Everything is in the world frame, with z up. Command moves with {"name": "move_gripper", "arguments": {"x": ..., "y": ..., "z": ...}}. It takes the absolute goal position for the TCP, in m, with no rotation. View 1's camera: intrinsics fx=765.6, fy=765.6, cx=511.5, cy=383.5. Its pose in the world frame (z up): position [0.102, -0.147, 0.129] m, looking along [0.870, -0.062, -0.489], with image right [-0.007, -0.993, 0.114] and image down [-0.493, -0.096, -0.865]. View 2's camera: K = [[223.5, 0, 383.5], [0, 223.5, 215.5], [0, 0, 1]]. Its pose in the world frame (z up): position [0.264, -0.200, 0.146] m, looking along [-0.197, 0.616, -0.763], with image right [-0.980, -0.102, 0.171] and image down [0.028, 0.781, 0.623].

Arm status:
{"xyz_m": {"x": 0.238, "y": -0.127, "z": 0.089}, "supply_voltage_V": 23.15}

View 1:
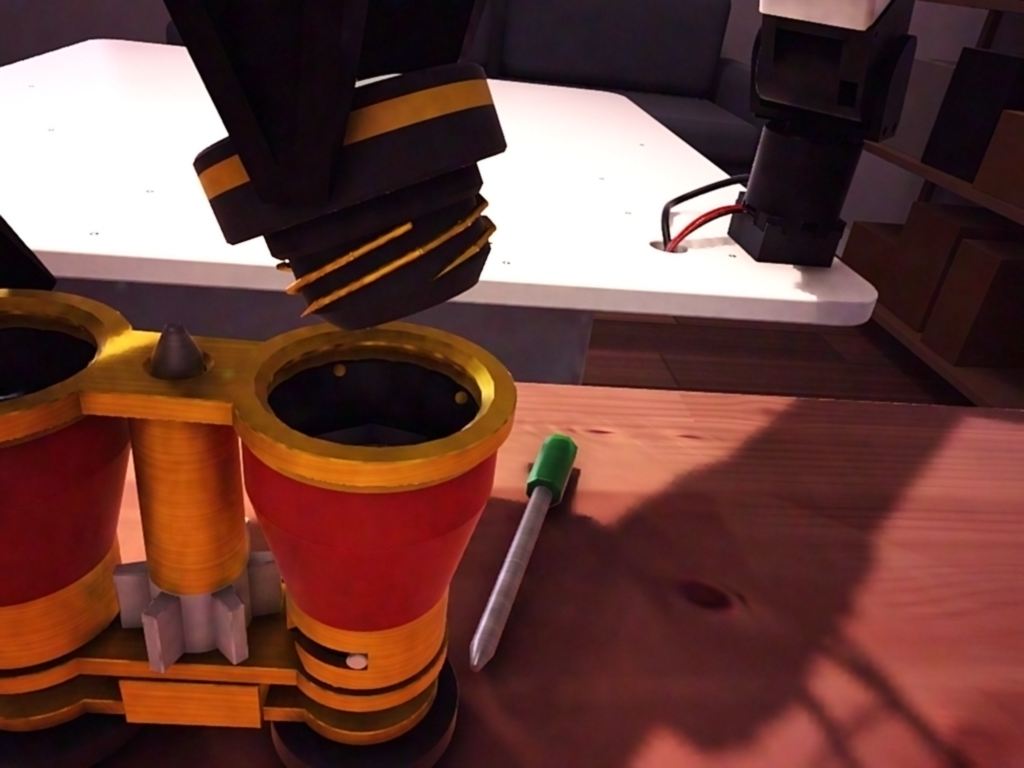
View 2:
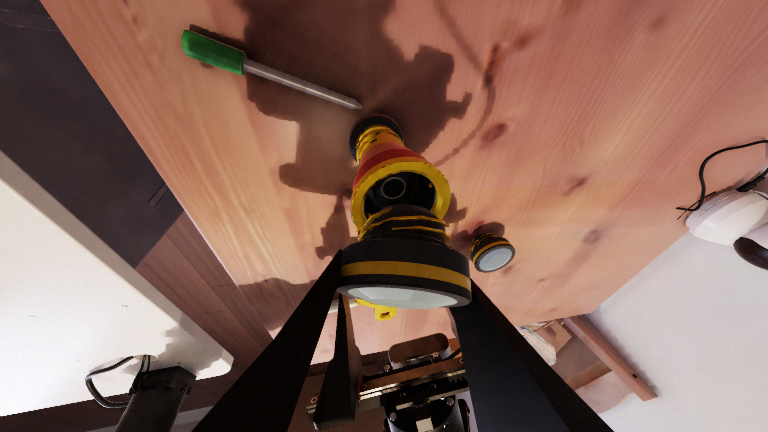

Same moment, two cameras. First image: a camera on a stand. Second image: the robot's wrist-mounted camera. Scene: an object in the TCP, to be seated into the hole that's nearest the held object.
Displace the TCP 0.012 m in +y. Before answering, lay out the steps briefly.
Now at {"x": 0.238, "y": -0.127, "z": 0.089}
Move by {"x": 0.000, "y": 0.012, "z": 0.000}
x: 0.238 + 0.000 = 0.238
y: -0.127 + 0.012 = -0.115
z: 0.089 + 0.000 = 0.089
Final answer: {"name": "move_gripper", "arguments": {"x": 0.238, "y": -0.115, "z": 0.089}}
